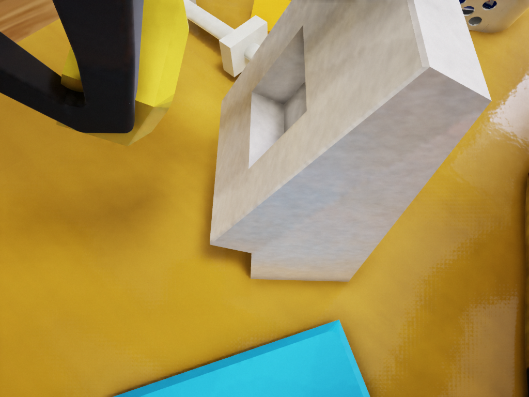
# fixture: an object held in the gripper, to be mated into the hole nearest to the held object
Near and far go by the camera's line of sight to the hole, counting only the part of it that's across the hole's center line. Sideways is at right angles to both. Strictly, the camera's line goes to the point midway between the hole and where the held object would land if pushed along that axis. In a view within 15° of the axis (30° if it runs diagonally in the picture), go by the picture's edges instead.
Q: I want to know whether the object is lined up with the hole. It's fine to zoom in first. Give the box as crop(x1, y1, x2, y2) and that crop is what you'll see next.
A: crop(70, 0, 380, 310)
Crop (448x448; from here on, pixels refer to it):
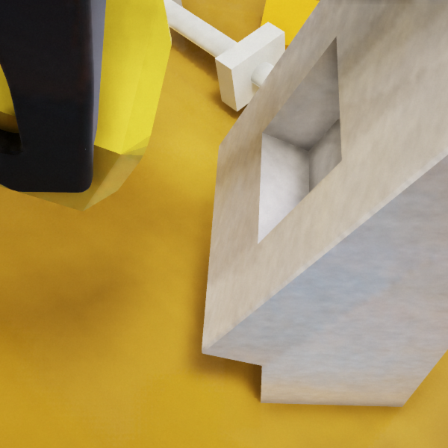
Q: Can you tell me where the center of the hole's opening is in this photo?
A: [295, 144]
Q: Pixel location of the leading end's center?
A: [141, 118]
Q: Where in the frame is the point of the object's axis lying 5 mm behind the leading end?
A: [116, 108]
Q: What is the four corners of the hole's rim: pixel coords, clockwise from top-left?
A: [336, 36], [341, 160], [257, 243], [262, 132]
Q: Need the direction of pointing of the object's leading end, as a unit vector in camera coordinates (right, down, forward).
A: [0.86, 0.25, 0.43]
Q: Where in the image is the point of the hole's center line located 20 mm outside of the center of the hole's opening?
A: [214, 111]
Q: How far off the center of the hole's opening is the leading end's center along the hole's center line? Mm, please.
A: 35 mm
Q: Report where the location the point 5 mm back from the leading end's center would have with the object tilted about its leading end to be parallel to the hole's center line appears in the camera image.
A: [116, 109]
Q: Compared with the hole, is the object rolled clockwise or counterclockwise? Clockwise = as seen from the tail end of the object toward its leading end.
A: clockwise
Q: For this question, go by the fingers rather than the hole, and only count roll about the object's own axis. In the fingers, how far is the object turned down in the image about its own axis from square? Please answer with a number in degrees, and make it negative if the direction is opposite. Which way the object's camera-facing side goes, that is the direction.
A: 11
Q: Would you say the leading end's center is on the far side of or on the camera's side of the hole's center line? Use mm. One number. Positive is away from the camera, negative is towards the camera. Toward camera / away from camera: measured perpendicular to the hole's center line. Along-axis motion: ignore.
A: -7
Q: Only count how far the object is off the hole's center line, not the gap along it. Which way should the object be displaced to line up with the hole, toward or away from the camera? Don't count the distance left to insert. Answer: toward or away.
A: away
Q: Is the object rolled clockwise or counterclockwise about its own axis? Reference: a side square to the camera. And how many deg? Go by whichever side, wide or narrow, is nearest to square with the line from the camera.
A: 29° counterclockwise
